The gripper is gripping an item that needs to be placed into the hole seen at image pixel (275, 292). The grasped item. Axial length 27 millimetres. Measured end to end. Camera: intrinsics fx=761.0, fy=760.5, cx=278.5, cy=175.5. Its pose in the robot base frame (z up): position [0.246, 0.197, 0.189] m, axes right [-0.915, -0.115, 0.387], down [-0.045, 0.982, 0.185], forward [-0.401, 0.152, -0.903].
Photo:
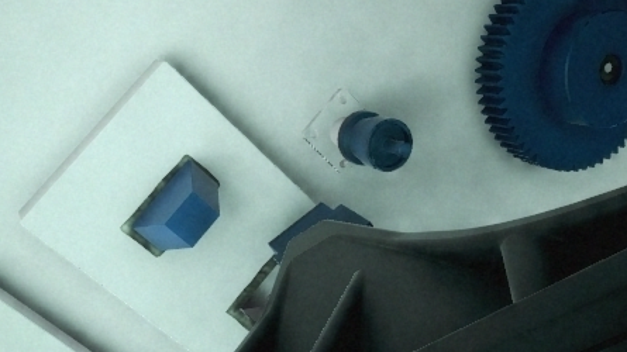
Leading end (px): (303, 235)
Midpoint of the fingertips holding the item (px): (328, 248)
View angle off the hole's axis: 30°
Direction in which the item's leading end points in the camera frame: [-0.33, -0.22, 0.92]
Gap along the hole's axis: 3.0 mm
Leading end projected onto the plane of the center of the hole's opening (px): (298, 232)

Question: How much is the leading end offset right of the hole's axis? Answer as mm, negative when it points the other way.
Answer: 6.6

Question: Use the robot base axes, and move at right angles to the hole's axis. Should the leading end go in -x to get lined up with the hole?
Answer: No

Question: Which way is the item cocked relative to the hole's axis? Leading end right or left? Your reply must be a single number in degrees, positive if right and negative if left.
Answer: 3

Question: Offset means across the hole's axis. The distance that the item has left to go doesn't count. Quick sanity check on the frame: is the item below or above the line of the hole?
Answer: Above

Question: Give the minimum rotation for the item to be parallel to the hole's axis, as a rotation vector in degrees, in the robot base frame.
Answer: [2, -3, 0]

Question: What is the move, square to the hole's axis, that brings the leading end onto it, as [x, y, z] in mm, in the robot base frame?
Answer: [4.6, 16.3, 0.0]

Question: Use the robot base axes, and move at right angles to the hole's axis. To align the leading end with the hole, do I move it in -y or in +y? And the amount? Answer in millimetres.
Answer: +y, 16.3 mm
